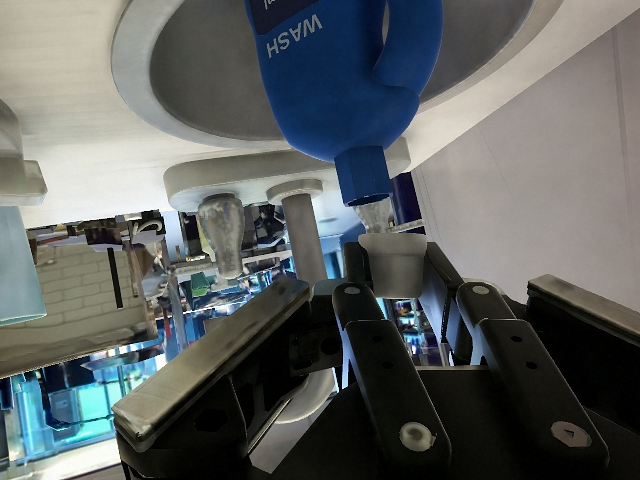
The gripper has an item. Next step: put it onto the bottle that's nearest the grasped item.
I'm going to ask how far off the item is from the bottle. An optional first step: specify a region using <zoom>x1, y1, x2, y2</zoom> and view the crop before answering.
<zoom>280, 140, 460, 320</zoom>
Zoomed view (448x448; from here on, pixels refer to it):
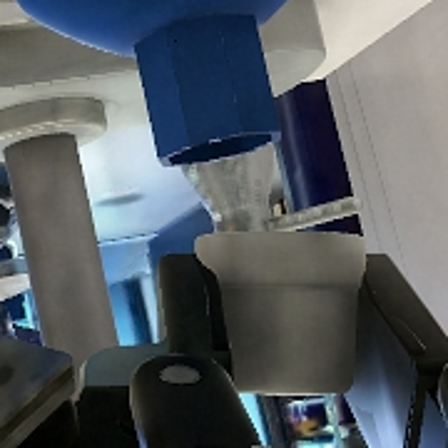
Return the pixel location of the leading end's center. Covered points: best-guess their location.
(279, 237)
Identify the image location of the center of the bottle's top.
(220, 150)
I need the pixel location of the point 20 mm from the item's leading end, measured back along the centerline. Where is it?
(279, 370)
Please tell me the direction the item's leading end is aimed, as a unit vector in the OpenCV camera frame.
[0.01, -1.00, 0.07]
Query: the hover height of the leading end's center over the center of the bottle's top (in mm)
15.2 mm
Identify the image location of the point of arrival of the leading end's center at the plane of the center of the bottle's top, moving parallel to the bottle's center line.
(257, 141)
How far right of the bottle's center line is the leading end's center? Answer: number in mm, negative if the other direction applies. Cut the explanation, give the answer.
5.6
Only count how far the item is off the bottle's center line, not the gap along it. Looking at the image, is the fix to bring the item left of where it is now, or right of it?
The fix is to bring it left.
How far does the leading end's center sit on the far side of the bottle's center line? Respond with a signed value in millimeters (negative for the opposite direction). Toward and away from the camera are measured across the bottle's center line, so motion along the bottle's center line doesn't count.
-0.1
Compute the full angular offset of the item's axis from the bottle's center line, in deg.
13°
